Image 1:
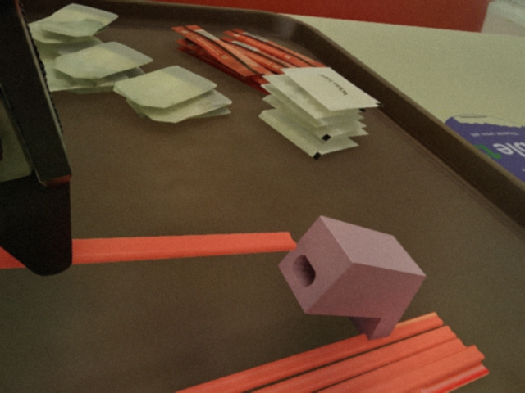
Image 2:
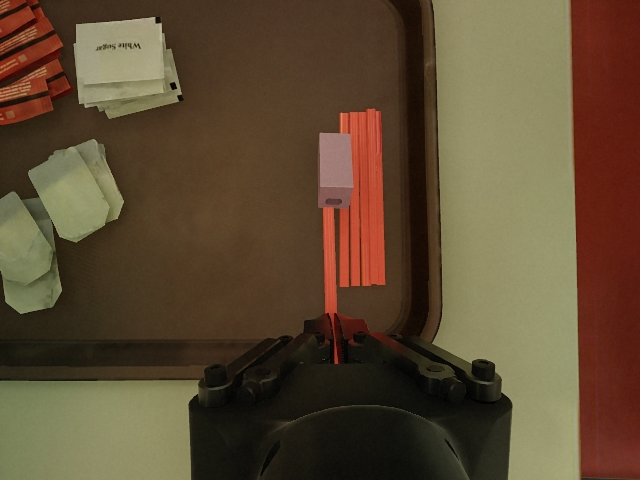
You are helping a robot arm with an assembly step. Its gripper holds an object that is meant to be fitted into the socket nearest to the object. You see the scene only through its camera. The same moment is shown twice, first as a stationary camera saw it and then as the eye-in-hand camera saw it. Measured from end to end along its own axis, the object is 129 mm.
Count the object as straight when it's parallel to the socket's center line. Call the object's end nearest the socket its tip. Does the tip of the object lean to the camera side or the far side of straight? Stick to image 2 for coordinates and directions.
It leans to the camera side, by 14°.
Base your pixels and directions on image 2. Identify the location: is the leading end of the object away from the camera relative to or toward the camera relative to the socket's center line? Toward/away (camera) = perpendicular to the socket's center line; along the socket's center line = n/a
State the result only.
toward
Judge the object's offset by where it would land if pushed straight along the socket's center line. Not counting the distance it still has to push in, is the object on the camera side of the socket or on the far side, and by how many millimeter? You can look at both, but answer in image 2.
On the camera side, 7.8 mm.
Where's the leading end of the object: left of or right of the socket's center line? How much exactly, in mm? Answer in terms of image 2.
left, 3.3 mm
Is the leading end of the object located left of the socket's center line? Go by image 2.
yes
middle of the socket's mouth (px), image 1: (303, 270)
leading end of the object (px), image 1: (290, 241)
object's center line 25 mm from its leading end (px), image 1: (217, 244)
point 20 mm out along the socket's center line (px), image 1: (257, 263)
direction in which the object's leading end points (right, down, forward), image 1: [0.83, 0.02, 0.56]
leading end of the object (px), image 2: (328, 207)
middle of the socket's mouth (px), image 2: (333, 201)
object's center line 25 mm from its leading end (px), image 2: (329, 248)
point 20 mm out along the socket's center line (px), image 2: (334, 228)
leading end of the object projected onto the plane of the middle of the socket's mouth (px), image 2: (328, 194)
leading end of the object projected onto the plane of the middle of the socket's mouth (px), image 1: (311, 245)
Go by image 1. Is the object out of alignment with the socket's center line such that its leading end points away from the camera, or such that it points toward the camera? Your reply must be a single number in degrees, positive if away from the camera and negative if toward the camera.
-8
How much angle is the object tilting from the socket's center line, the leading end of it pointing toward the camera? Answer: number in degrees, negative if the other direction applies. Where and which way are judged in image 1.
8
